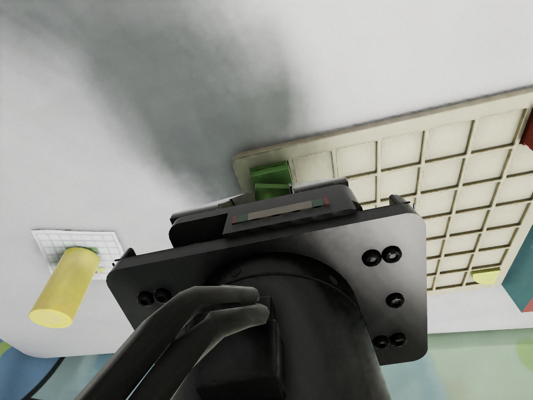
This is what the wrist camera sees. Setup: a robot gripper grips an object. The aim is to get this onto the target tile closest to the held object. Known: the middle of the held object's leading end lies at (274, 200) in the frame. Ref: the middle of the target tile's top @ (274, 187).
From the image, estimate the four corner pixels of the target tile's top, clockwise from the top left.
(250, 176), (288, 168), (296, 197), (260, 204)

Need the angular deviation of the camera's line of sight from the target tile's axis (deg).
40°

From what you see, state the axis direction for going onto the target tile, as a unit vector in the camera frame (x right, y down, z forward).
[-0.02, -0.67, 0.74]

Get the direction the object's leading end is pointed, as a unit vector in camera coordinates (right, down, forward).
[-0.01, -0.54, 0.84]

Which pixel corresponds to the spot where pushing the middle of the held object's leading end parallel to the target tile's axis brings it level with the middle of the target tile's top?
(273, 190)

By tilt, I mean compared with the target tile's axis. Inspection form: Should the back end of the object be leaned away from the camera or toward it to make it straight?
The back end should be leaned 9° away from the camera.

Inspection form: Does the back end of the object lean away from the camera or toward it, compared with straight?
The back end leans 9° toward the camera.

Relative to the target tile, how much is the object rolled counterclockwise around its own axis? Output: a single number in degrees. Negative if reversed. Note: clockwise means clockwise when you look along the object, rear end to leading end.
-17

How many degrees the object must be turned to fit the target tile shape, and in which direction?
17° counterclockwise

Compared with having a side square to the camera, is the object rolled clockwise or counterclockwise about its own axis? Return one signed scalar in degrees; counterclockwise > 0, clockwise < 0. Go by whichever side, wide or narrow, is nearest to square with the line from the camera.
-5

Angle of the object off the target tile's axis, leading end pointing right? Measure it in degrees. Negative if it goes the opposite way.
0

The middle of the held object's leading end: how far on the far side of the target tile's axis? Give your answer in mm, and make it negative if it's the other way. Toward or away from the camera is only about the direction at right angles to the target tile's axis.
3

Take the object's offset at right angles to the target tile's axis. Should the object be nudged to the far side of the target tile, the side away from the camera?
No
